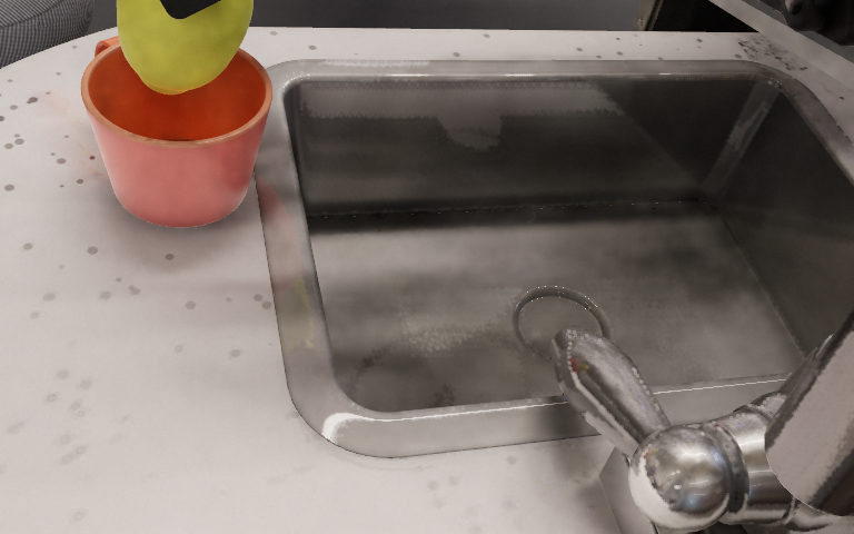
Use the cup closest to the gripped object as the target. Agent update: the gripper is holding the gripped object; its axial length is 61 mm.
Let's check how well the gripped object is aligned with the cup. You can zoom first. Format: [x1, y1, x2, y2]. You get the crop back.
[0, 0, 420, 420]
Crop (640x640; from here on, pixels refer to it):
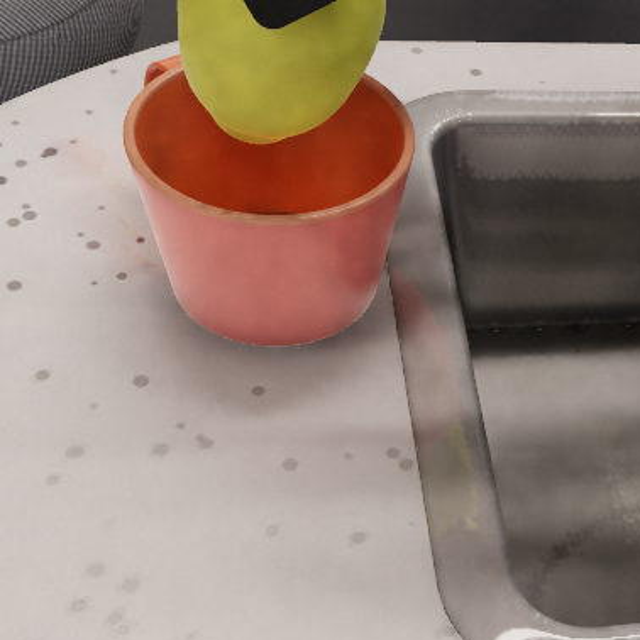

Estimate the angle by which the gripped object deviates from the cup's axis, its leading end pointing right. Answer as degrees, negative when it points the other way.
-12

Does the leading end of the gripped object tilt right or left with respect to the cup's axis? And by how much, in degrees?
12 degrees left

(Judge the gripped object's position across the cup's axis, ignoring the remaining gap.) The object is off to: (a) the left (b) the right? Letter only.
a

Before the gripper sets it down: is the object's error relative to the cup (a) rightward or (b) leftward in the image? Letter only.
b
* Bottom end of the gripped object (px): [249, 128]
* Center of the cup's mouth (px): [272, 128]
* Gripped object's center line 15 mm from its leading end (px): [263, 69]
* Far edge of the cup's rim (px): [268, 53]
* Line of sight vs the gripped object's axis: 52 degrees
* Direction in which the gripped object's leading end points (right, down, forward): [-0.36, 0.65, 0.67]

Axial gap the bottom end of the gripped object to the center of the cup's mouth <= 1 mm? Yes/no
Yes
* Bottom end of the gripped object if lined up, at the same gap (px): [272, 126]
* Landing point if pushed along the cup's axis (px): [249, 130]
